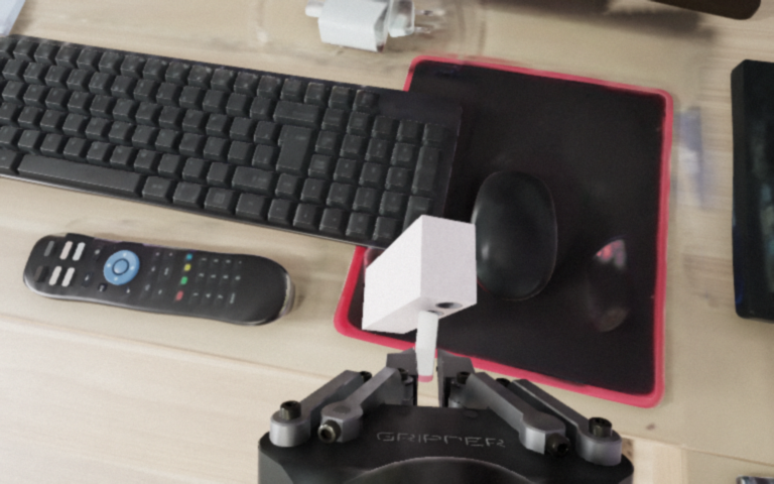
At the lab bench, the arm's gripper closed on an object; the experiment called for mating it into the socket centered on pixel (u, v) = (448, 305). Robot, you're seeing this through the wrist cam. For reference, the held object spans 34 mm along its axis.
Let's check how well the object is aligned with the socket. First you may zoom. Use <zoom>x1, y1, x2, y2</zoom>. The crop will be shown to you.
<zoom>360, 280, 470, 390</zoom>
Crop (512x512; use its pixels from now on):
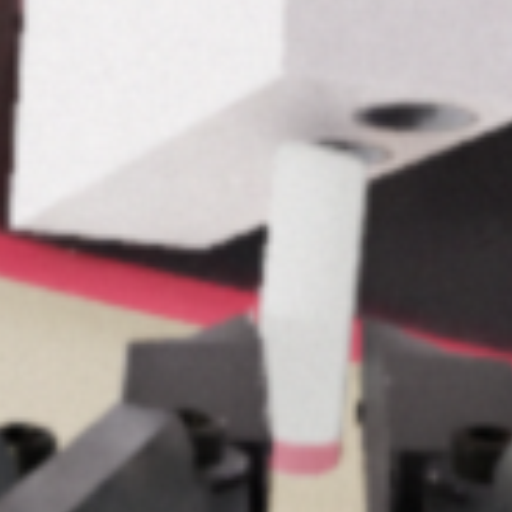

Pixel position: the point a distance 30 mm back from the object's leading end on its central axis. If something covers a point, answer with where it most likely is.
(294, 430)

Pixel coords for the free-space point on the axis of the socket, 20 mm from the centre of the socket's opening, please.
(415, 312)

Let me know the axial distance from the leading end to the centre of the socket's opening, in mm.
1.9 mm

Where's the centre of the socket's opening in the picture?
(414, 117)

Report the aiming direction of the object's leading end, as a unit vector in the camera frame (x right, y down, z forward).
[0.11, -0.99, 0.10]

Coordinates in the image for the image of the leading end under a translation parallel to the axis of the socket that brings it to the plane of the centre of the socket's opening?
(323, 129)

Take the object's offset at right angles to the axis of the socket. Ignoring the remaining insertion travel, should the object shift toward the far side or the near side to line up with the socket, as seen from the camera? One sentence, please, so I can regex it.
It should shift toward the near side.

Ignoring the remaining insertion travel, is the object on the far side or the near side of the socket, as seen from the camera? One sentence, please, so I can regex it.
It is on the far side.

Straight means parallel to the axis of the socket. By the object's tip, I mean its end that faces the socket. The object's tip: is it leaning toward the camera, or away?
toward

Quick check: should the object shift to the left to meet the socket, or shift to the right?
It should shift to the right.

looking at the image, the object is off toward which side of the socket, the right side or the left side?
the left side

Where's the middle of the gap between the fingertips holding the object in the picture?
(301, 327)

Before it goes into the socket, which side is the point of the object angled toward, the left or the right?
It's angled toward the right.

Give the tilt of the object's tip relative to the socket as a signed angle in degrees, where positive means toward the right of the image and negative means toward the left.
+5°

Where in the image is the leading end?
(323, 146)
